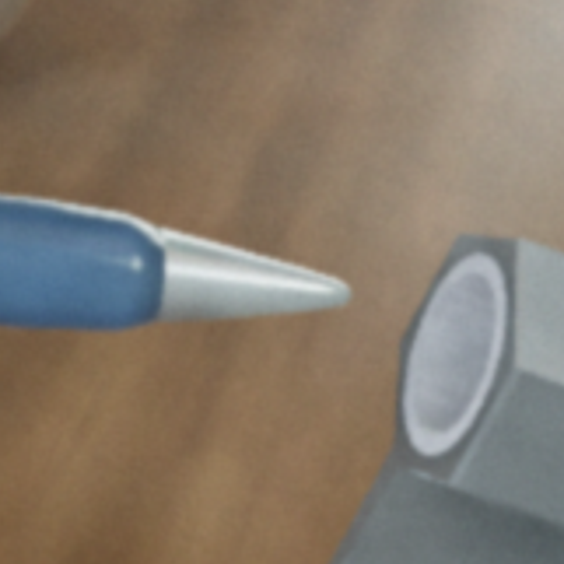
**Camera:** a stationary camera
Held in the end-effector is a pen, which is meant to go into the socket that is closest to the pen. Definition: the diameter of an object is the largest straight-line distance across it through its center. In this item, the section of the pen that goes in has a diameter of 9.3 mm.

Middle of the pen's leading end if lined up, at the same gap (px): [342, 313]
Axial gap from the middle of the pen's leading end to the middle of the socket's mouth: 9.3 mm
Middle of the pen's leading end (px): [351, 294]
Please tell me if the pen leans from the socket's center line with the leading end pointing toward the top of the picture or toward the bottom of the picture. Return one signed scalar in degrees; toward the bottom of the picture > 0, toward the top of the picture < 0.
-14
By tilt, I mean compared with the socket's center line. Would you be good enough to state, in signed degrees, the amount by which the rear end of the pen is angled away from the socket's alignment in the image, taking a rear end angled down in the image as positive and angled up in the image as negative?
+14°
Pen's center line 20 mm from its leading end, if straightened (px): [108, 209]
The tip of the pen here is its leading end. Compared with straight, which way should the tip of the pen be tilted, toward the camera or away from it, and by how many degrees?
Away from the camera, 5°
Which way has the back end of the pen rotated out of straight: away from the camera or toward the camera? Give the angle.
Away from the camera, 5°
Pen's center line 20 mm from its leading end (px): [91, 269]
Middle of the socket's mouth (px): [453, 353]
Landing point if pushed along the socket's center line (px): [462, 334]
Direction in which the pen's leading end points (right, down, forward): [0.99, 0.11, 0.04]
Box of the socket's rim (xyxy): [413, 272, 496, 436]
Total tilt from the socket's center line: 14°
